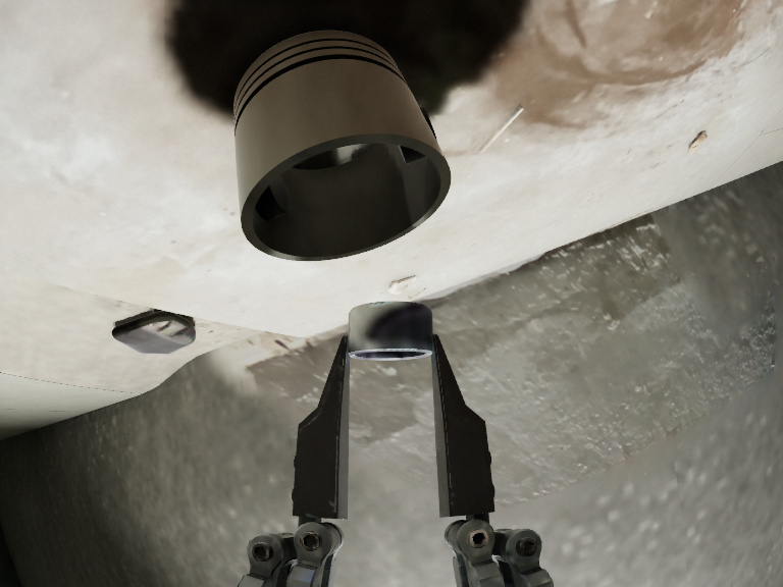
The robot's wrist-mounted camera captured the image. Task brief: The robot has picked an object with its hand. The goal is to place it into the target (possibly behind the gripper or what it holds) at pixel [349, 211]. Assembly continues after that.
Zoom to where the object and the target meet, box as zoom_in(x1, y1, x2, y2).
zoom_in(230, 130, 550, 450)
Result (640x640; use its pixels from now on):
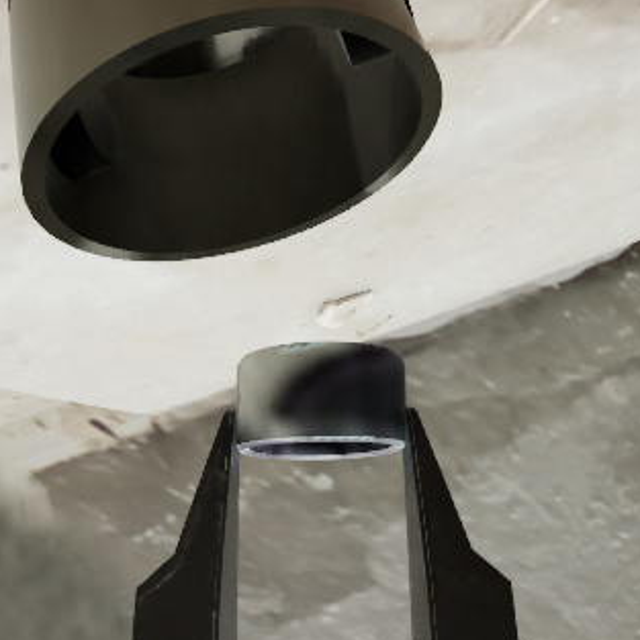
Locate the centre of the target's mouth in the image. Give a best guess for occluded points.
(238, 161)
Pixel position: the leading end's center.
(320, 362)
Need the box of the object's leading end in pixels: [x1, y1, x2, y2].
[236, 340, 404, 380]
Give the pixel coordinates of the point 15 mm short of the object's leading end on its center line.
(322, 447)
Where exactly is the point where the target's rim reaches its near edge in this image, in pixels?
(198, 38)
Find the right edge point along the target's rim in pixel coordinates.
(422, 110)
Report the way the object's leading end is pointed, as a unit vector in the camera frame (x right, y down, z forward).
[-0.02, -0.96, 0.29]
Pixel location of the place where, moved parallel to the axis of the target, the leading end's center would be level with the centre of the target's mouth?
(285, 247)
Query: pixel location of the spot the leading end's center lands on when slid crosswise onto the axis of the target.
(281, 308)
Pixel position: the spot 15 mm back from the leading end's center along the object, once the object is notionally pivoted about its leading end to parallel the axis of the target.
(345, 443)
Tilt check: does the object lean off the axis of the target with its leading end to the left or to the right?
Right
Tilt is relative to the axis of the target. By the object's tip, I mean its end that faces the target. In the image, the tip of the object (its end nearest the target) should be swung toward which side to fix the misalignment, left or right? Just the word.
left
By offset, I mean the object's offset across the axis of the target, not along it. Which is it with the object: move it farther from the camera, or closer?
Move it closer to the camera, 35 mm.
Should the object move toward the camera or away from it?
toward
